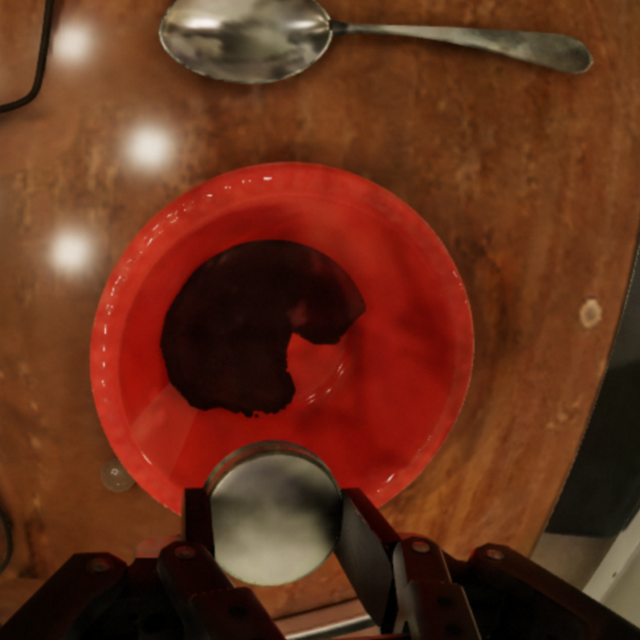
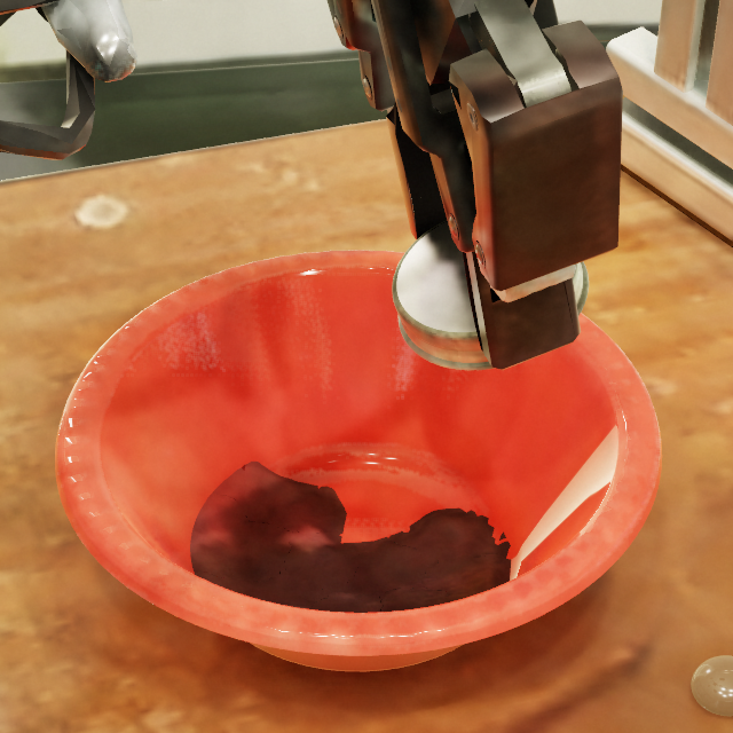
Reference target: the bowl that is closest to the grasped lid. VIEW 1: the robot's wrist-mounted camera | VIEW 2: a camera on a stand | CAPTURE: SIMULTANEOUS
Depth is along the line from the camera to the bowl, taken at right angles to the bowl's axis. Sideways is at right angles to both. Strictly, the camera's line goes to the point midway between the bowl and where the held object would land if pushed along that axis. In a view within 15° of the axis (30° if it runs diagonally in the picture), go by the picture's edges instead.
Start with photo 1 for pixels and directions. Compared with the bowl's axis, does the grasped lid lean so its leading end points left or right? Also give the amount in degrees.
7° left
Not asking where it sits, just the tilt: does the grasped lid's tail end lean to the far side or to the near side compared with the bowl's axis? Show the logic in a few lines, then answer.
Leading end at (269, 510)
10 mm back along its center line: (275, 521)
If it were straight, that would be at (273, 530)
The difference has a component of 7.1 px to the near side
At about 2.62 px/mm, that's 7.1 / 2.62 = 2.7 mm
Its tail end leans asin(2.7 / 10) = 16° that way, so its leading end points to the far side
So: Near side
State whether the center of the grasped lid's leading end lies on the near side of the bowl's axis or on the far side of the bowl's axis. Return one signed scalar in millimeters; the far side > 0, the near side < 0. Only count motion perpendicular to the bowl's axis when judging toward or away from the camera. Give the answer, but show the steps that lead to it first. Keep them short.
Photo 1: leading end at (269, 510), bowl at (296, 376)
Photo 2: leading end at (493, 300), bowl at (357, 423)
Let g be the gap along the axis, d the offset away from photo 1's camera, and s the offset to the right in photo 1
s ≈ -22.4 mm
In photo 1 it looks 34.1 mm out along the axis: 0.42 g + 0.9 d + 0.12 s = 34.1
In photo 2 it looks 28.8 mm out along the axis: 0.75 g + 0.44 d + 0.5 s = 28.8
Solving: g = 40.4 mm, d = 22.0 mm
So: 22.0
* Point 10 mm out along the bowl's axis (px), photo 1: (301, 387)
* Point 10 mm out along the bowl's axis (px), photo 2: (357, 391)
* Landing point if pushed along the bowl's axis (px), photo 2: (485, 431)
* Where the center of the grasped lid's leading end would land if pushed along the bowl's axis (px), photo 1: (255, 446)
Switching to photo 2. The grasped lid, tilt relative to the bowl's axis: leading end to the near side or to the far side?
Far side
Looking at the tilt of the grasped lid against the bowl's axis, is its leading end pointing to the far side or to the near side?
Far side
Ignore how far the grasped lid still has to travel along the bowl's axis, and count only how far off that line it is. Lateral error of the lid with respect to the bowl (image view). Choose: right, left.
Right
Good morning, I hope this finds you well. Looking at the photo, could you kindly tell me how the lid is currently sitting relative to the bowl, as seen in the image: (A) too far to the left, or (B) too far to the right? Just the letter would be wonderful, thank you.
B
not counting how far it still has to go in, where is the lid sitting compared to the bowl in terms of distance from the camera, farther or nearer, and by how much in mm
nearer, 1.3 mm
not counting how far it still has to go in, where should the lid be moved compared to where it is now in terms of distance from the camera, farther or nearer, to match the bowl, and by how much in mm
farther, 1.3 mm
